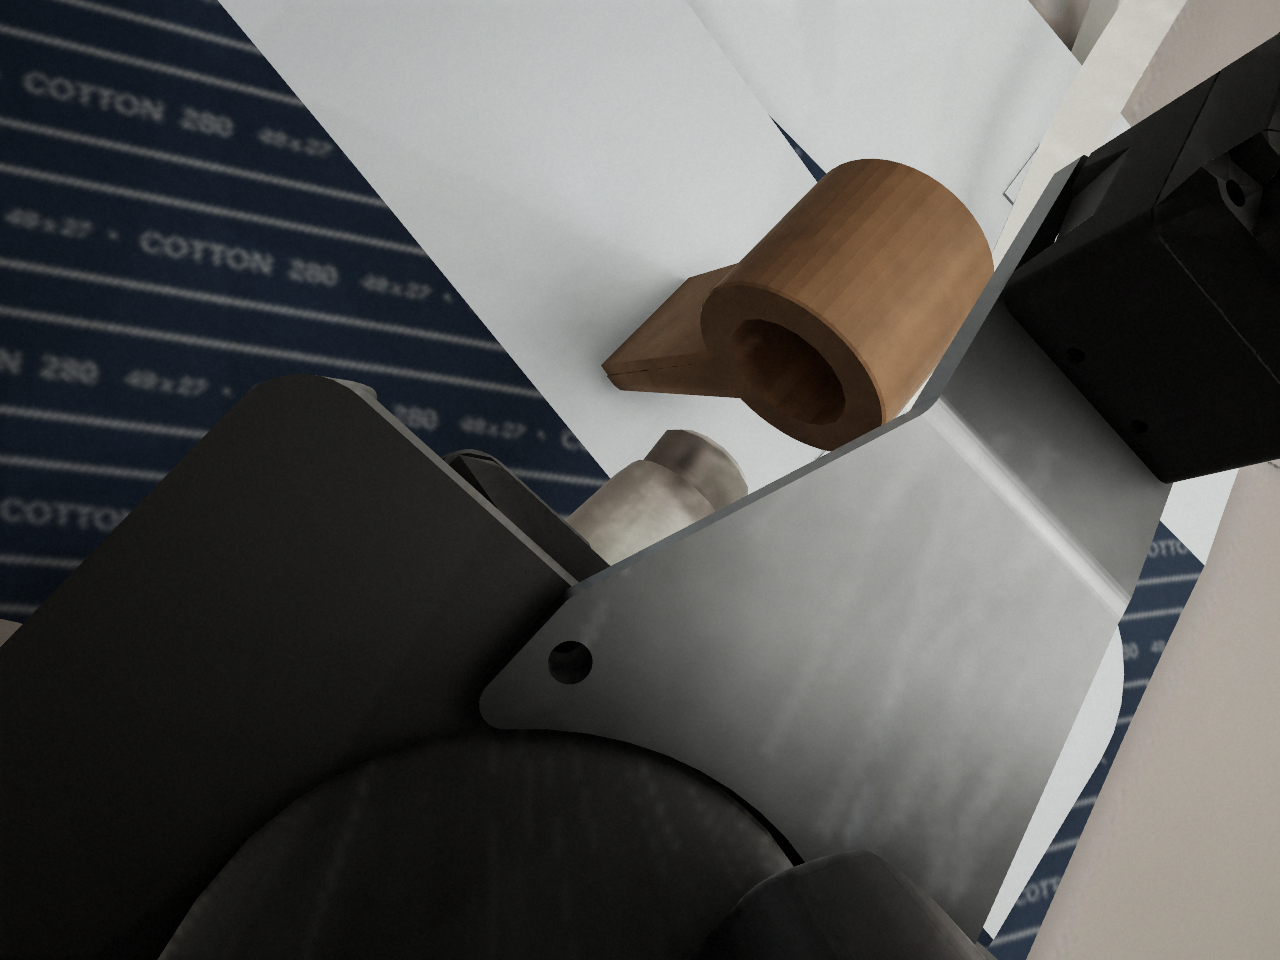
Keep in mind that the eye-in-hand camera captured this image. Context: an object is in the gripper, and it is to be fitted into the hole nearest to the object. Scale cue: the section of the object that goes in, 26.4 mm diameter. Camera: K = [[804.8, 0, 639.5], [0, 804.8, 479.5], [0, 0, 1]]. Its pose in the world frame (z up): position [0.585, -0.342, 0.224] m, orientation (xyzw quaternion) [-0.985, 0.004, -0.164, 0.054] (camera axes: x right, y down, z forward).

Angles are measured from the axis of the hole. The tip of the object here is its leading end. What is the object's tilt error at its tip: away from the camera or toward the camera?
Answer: The tip is off by 3° away from the camera.
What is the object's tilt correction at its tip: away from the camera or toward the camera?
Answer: The tip needs 3° toward the camera.
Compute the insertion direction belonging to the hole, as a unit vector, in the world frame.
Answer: [0.70, 0.71, 0.00]
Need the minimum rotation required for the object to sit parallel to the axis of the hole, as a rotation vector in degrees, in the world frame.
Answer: [3, -3, -1]
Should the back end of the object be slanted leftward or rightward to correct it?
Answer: It should be slanted leftward.
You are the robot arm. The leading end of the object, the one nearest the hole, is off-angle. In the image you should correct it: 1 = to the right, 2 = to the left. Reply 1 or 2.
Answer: 1
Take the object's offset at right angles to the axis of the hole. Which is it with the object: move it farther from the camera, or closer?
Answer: Move it closer to the camera, 15.2 mm.
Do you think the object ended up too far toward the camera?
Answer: No
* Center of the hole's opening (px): x=785, y=374
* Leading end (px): x=709, y=461
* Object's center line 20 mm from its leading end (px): x=652, y=529
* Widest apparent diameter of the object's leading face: 100 px
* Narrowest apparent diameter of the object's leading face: 43 px
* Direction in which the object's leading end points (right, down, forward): [0.61, -0.71, 0.36]
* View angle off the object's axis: 65°
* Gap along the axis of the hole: 18.9 mm
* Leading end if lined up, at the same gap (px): x=728, y=438
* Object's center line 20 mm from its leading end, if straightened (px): x=649, y=529
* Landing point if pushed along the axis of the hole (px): x=763, y=401
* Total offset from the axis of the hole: 15.2 mm
